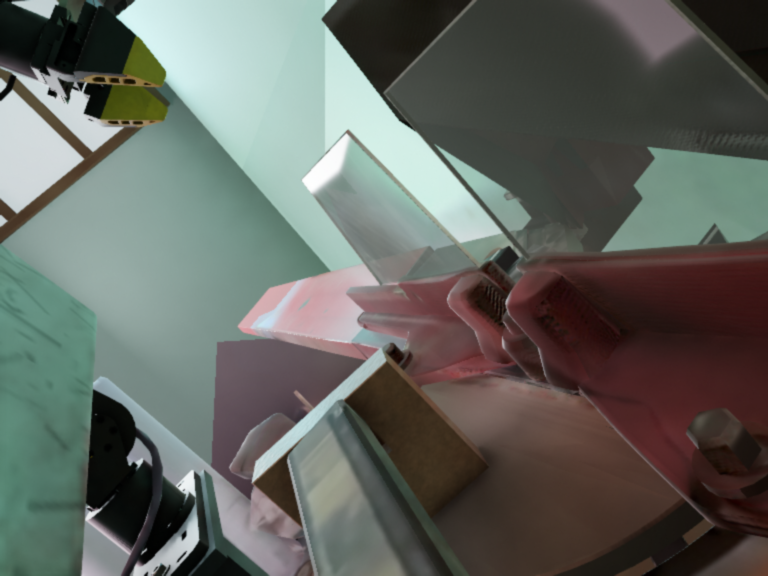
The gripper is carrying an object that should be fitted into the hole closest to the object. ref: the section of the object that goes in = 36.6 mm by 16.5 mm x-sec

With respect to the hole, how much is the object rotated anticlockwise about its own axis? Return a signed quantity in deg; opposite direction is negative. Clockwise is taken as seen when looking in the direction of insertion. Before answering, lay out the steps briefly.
Across its leading end, its midline runs from (297, 470) to (352, 408)
Matched to the hole, that would run from (296, 469) to (353, 409)
So it's rolled about 2° anticlockwise
So: +2
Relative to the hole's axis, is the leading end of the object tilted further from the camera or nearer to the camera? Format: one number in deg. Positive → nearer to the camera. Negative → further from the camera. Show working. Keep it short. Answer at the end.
Leading end at (325, 439)
50 mm back along its center line: (356, 485)
If it were straight, that would be at (328, 501)
The difference has a component of 11.3 px nearer to the camera
At about 2.54 px/mm, that's 11.3 / 2.54 = 4.4 mm
Its tail end leans asin(4.4 / 50) = 5° that way, so its leading end points further from the camera
So: -5
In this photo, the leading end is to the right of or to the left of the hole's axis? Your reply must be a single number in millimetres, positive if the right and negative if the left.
-7.5
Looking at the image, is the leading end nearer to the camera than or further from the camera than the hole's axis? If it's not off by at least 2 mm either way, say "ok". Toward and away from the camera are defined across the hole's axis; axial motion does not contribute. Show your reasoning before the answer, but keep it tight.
Leading end at (325, 439), hole at (344, 464)
Gap along the axis ≈ 4.5 mm
Pushed straight in, it lands at (324, 434)
Its miss has a component of 31.7 px nearer to the camera
Scale that way ≈ 2.04 px/mm
Offset = 31.7 / 2.04 = 15.5 mm
So: Nearer
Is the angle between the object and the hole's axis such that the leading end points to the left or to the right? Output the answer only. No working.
Left
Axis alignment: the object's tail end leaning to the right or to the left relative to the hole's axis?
Right
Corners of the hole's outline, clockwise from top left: (294, 479), (361, 418), (392, 449), (326, 509)
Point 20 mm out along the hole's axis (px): (346, 487)
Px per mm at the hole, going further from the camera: 2.0
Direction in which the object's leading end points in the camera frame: [-0.32, -0.08, 0.94]
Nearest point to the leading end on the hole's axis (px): (344, 469)
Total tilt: 13°
